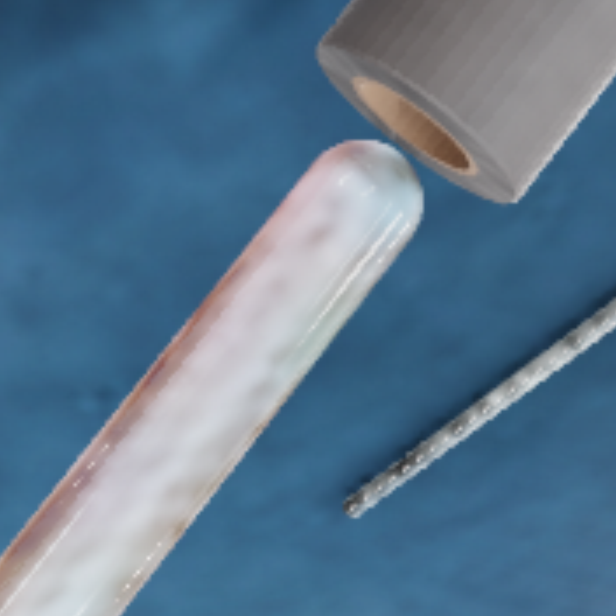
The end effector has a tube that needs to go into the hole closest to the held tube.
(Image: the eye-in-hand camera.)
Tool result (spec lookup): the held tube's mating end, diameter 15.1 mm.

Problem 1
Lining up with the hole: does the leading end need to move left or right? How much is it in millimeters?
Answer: 0.5 mm left

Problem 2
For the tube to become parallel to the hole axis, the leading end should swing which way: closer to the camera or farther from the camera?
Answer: Closer

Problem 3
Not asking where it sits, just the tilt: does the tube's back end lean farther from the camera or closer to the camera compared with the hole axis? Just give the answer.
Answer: Closer

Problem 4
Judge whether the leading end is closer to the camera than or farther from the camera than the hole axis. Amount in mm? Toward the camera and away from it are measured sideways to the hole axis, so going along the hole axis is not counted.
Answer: 2.2 mm closer

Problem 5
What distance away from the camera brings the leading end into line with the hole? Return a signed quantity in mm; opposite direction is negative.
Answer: 2.2
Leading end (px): (397, 155)
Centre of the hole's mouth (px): (414, 127)
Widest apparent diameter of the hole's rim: 136 px
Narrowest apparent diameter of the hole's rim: 30 px
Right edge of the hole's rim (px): (468, 168)
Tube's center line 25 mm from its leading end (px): (275, 311)
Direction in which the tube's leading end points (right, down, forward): [0.61, -0.78, 0.12]
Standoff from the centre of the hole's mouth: 4.5 mm
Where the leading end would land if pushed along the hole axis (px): (419, 126)
